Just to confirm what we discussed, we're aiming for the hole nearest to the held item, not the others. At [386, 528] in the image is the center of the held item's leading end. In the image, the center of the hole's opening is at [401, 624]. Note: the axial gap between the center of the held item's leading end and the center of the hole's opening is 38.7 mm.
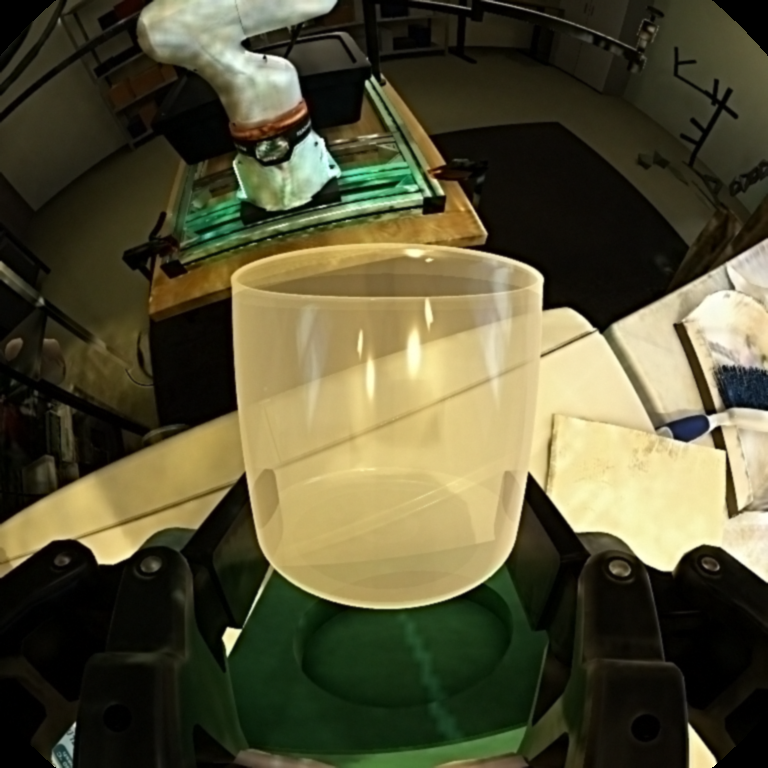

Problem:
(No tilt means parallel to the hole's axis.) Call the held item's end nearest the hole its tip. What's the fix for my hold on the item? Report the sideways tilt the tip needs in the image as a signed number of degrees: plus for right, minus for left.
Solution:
7°
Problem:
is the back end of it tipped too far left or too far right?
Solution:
right
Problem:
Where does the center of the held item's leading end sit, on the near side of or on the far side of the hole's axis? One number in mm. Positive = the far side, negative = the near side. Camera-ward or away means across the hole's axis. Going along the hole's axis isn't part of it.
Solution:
-8
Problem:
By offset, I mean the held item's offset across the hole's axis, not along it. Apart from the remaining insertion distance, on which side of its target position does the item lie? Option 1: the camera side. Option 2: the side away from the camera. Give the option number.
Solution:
1
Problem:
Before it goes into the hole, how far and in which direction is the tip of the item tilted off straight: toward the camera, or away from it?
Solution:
8° away from the camera
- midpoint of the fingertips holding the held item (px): [386, 494]
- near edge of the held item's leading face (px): [395, 614]
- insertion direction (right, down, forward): [0.13, 0.99, 0.00]
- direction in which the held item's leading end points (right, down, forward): [0.00, 0.99, 0.14]
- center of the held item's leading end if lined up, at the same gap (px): [386, 515]
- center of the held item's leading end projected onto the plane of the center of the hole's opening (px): [403, 641]
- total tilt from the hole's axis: 11°
